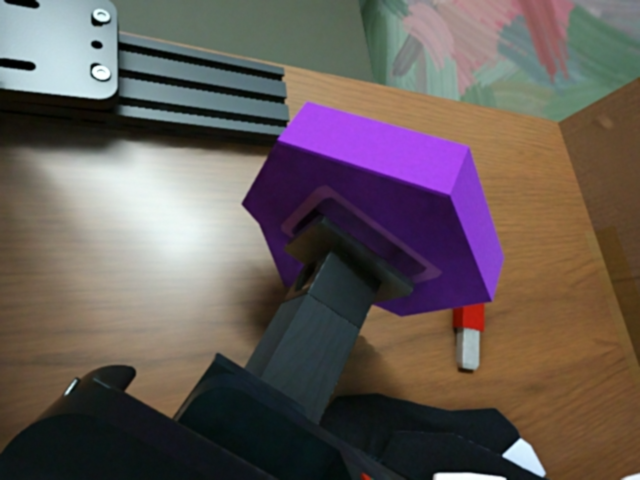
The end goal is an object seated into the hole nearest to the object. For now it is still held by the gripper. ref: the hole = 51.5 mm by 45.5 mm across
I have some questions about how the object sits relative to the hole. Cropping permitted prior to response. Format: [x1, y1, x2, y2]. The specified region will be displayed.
[240, 170, 490, 420]
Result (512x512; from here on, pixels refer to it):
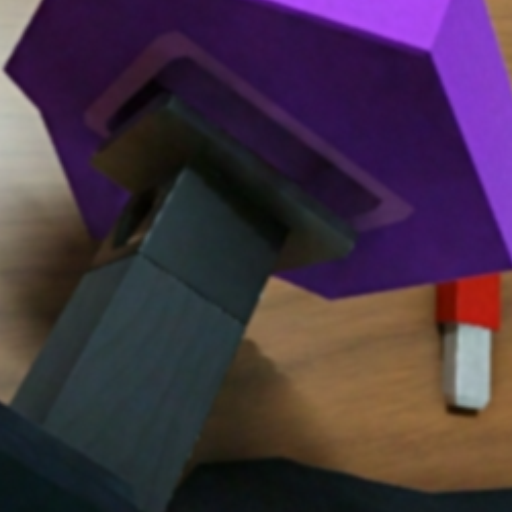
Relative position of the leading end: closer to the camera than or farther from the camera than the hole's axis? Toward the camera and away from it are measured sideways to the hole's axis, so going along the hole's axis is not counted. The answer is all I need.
farther
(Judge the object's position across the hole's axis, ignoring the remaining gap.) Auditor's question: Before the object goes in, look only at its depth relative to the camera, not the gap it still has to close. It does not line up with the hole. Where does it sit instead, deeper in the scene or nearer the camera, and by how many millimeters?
Deeper in the scene, 5.0 mm
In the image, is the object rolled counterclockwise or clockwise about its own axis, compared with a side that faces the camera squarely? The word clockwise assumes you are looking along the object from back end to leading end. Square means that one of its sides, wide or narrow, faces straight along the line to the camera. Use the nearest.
clockwise
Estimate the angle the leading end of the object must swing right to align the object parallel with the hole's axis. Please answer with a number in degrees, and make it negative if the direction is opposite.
0
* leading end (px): (219, 185)
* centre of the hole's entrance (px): (231, 161)
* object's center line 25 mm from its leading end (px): (169, 282)
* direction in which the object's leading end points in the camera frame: [0.45, -0.77, 0.46]
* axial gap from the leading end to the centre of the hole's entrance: 3.9 mm
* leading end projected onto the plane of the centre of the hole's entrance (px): (226, 171)
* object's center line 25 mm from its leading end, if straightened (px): (169, 282)
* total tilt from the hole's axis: 0 degrees
